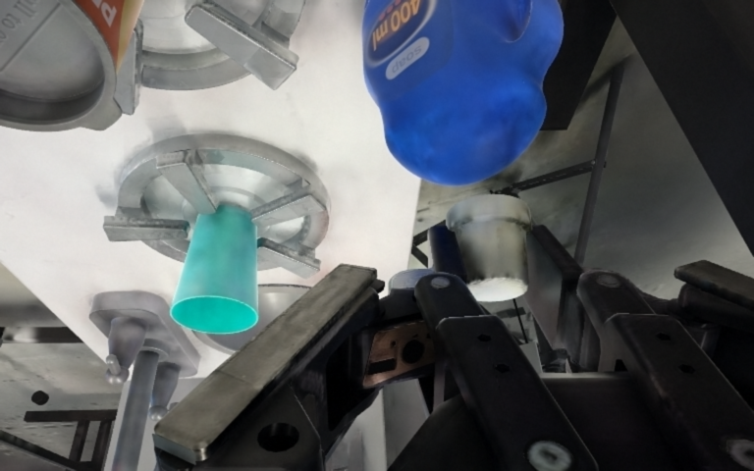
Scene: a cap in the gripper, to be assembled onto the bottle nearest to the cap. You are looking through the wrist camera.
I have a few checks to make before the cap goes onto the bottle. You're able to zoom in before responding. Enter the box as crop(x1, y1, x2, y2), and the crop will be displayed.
crop(390, 120, 590, 320)
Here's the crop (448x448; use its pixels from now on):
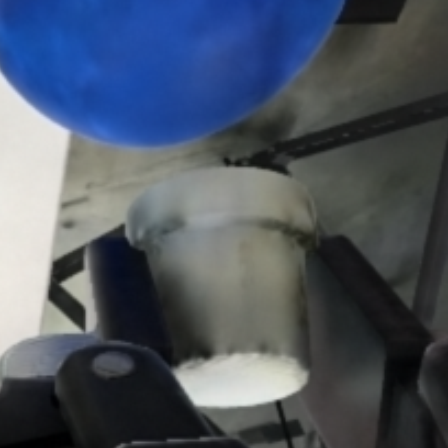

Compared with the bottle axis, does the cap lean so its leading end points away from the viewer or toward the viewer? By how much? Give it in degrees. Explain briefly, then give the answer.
If it were straight, the cap would be seen about 55° from end-on
It's seen about 61° from end-on
Its rear end leans 61 - 55 = 6° away from the viewer, so its leading end points toward the viewer
Answer: toward, 6°

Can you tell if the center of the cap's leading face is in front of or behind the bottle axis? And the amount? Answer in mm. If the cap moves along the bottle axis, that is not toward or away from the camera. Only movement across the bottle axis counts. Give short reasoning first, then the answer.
Leading end at (217, 213), bottle at (198, 103)
Gap along the axis ≈ 15.9 mm
Pushed straight on, it lands at (199, 125)
Its miss has a component of 21.9 px away from the viewer
Scale that way ≈ 4.5 px/mm
Offset = 21.9 / 4.5 = 4.9 mm
Answer: behind, 4.9 mm

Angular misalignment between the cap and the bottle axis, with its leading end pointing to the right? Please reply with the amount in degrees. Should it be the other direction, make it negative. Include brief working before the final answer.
Leading end at (217, 213)
20 mm back along its center line: (230, 347)
If it were straight, that would be at (244, 338)
The difference has a component of 15.1 px to the left
At about 7.93 px/mm, that's 15.1 / 7.93 = 1.9 mm
Its rear end leans asin(1.9 / 20) = 5° that way, so its leading end points to the right
Answer: 5
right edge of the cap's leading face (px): (313, 201)
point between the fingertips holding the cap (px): (212, 302)
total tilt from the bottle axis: 8°
